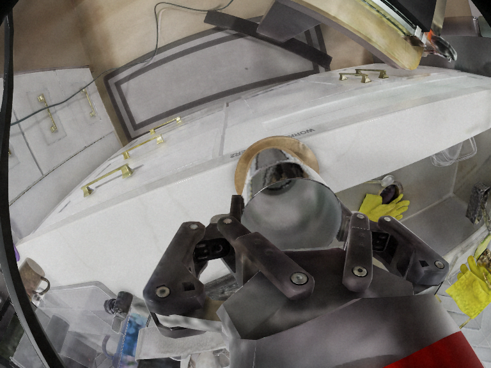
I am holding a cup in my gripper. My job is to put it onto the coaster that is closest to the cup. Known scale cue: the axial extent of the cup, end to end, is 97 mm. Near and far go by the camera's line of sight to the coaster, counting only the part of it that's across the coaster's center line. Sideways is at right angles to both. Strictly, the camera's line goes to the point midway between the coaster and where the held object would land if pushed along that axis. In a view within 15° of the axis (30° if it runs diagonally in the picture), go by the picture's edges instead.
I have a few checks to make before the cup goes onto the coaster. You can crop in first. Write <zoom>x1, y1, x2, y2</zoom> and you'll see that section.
<zoom>130, 40, 350, 260</zoom>
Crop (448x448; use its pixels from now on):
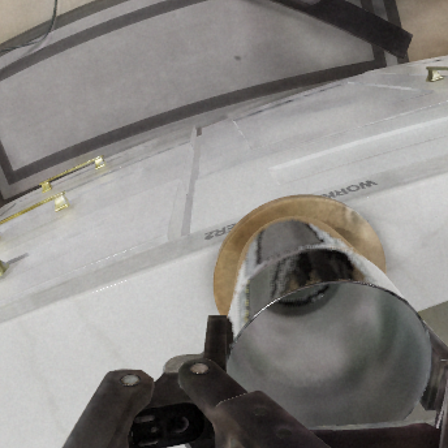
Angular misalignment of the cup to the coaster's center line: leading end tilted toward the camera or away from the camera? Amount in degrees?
5° away
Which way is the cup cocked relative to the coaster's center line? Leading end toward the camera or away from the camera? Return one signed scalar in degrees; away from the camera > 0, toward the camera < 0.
+5
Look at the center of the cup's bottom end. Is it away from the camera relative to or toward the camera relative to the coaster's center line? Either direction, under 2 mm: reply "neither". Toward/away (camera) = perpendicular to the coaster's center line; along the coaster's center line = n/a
Toward
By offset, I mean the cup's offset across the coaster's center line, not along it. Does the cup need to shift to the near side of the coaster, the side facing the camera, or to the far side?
far
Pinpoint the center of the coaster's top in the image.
(303, 285)
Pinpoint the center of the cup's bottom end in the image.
(292, 265)
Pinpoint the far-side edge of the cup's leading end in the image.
(309, 303)
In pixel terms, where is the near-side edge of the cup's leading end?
(274, 224)
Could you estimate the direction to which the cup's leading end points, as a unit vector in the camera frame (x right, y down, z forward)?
[-0.01, -0.41, 0.91]
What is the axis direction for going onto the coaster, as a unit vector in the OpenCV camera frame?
[-0.06, -0.47, 0.88]
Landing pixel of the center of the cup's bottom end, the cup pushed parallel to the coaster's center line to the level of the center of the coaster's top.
(289, 258)
